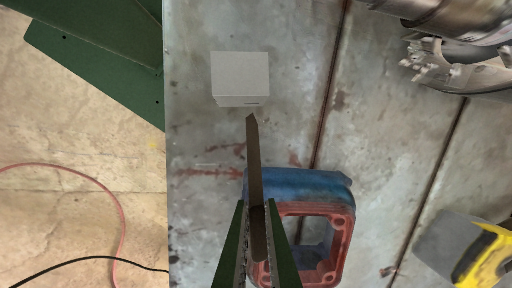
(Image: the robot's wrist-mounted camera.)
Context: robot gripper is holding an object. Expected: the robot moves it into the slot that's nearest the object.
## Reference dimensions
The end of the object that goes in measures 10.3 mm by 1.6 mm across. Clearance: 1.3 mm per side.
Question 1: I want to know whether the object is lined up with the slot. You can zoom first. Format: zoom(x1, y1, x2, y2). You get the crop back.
zoom(200, 80, 300, 180)
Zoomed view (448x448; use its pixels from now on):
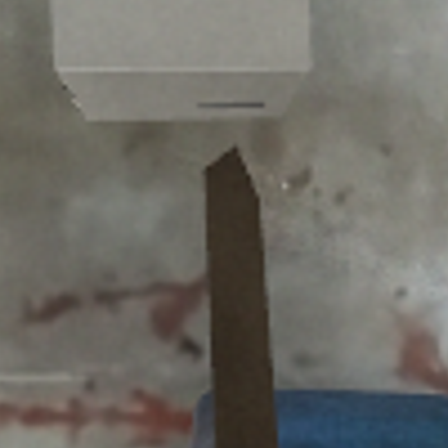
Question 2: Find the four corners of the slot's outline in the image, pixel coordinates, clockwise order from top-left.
x=198, y=102, x=267, y=102, x=264, y=107, x=197, y=108
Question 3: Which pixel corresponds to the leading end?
x=230, y=145
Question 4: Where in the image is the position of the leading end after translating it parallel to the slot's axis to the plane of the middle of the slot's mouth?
x=228, y=100
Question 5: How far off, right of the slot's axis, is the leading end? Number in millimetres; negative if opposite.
-1
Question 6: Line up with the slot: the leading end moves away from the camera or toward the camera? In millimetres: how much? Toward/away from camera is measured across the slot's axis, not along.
Hard to tell from this view: probably between 0 mm and 15 mm away. I'd look again from closer, or from another side.
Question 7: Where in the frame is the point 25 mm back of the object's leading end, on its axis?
x=238, y=283
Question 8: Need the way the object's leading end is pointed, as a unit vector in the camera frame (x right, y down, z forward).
[-0.06, -1.00, -0.02]
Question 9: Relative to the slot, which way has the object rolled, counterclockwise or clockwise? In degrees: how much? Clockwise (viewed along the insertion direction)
Hard to tell from this view: somewhere between 30° clockwise and 7° counterclockwise. I'd look again from closer, or from another side.
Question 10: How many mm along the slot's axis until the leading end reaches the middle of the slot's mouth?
8 mm
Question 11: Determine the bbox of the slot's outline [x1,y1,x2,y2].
[197, 102, 267, 108]
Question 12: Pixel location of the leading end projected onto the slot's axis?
x=233, y=149
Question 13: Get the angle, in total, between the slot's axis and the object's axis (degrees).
1°
